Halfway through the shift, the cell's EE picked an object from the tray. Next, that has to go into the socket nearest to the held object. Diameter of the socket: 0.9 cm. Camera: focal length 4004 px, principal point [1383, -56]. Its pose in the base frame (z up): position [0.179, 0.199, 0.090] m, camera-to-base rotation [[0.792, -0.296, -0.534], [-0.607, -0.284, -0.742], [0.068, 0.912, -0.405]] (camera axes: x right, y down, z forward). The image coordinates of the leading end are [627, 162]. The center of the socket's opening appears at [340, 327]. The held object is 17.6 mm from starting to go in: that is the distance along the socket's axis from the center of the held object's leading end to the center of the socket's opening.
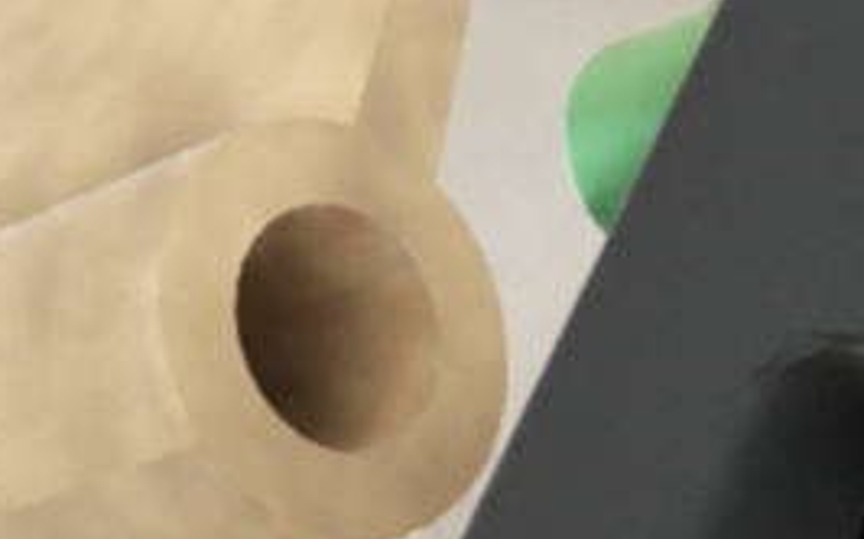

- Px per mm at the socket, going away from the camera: 21.9
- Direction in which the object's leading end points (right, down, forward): [-0.80, 0.28, 0.53]
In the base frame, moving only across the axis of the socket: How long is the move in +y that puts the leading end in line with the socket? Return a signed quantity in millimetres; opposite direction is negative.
-2.8
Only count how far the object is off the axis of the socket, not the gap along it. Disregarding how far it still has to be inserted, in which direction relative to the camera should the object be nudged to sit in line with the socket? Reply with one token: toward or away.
away
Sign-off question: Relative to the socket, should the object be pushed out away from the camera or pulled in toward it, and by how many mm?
Out away from the camera, 2.2 mm
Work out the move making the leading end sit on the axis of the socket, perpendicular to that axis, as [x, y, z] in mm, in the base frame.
[0.0, -2.8, 0.4]
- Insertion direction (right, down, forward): [-0.79, 0.30, 0.53]
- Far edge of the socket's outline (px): [430, 292]
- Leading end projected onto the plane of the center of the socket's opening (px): [276, 298]
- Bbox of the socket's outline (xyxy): [236, 203, 440, 452]
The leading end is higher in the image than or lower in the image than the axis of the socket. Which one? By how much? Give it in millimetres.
Higher, 1.7 mm
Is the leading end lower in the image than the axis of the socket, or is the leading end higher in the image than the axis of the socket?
Higher
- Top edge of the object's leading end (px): [585, 49]
